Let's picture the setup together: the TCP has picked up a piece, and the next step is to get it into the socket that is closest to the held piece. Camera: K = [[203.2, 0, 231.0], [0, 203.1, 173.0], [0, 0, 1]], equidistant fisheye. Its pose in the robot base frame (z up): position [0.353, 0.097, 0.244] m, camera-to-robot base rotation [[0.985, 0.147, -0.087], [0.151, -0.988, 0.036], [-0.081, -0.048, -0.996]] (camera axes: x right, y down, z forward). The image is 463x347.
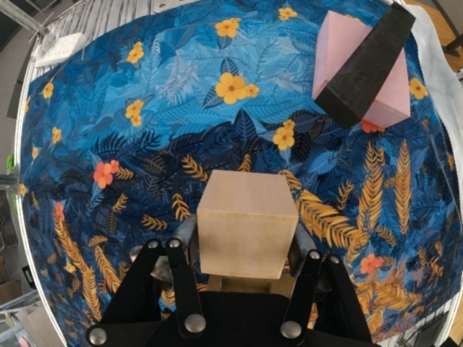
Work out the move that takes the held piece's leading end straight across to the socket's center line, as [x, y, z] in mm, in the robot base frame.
[9.9, 2.2, -3.5]
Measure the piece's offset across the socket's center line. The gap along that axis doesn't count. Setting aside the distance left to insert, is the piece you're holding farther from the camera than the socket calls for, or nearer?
Nearer
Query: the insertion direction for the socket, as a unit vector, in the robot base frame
[0.06, -0.91, -0.41]
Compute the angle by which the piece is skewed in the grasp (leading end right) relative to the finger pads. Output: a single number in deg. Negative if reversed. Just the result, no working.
+1
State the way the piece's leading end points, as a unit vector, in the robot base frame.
[0.05, -0.89, -0.45]
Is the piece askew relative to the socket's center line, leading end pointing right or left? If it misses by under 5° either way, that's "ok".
ok
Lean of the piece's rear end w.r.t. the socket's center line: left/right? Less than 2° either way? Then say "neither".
neither
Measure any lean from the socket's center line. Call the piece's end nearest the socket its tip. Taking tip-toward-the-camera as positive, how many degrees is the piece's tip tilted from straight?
-2 degrees
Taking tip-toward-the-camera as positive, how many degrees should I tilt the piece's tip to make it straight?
2 degrees
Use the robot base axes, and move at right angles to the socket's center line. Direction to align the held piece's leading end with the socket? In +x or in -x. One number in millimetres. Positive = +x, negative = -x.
+9.9
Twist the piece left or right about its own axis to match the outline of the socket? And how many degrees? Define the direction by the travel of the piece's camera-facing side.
left, 1°
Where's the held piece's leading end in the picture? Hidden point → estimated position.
(242, 250)
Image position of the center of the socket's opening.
(245, 300)
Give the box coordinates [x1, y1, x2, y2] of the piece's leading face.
[200, 226, 279, 279]
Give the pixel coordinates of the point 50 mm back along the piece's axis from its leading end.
(247, 201)
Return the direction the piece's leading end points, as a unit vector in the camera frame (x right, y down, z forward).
[-0.05, 0.91, 0.41]
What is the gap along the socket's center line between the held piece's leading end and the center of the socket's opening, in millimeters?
84.2 mm
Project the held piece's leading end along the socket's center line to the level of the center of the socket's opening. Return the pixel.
(236, 301)
